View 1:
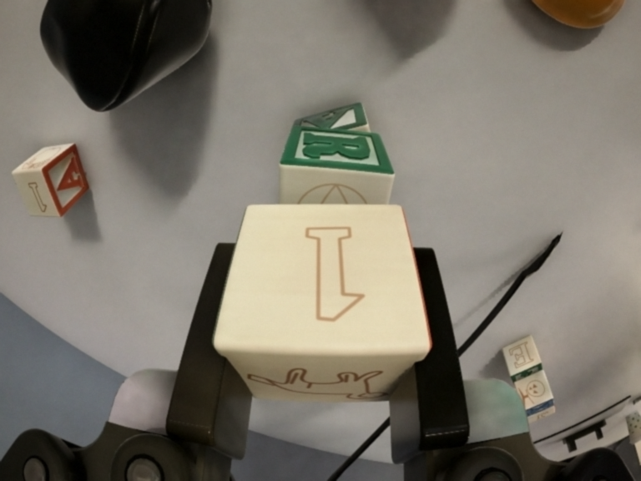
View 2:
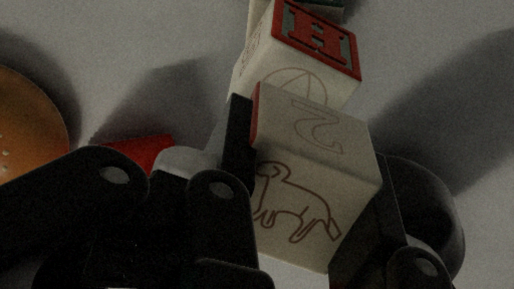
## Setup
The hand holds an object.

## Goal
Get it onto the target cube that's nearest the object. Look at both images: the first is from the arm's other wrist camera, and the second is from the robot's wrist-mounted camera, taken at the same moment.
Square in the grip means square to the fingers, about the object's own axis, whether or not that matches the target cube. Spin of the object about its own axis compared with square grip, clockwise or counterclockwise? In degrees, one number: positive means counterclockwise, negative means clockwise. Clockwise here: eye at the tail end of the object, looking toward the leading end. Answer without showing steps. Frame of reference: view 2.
1.3

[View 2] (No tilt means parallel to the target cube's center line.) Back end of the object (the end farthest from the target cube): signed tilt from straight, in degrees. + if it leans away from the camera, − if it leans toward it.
-7.5°

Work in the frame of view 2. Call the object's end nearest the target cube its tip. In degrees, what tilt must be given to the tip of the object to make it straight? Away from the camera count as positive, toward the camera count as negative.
-7.5°

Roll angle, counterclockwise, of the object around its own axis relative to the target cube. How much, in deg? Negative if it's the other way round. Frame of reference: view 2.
5.2

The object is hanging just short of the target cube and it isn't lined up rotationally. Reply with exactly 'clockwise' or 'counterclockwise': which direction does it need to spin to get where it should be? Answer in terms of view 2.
clockwise

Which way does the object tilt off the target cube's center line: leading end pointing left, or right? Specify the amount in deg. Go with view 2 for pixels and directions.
2.6° left

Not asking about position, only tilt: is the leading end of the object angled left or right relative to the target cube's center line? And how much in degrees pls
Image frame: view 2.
2.6° left

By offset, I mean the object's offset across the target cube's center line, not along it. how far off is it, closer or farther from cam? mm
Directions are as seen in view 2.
farther, 3.4 mm
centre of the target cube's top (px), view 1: (332, 217)
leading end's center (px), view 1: (324, 251)
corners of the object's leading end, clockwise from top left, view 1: (244, 201), (403, 201), (384, 288), (267, 287)
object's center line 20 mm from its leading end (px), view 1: (322, 332)
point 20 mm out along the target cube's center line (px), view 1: (331, 269)
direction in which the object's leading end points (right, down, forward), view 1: [0.03, -0.74, 0.68]
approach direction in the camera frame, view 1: [0.04, -0.64, 0.77]
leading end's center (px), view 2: (290, 145)
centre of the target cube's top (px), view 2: (290, 99)
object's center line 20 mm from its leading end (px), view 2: (292, 186)
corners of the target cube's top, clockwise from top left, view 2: (270, 33), (364, 81), (308, 157), (221, 117)
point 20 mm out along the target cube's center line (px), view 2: (289, 140)
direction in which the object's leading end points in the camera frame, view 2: [0.02, -0.48, 0.88]
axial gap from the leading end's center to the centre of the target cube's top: 17.5 mm
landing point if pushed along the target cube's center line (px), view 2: (291, 109)
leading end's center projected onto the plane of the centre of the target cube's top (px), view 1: (326, 208)

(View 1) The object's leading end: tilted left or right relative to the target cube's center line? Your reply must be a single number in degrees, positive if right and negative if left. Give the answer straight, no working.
-0.6
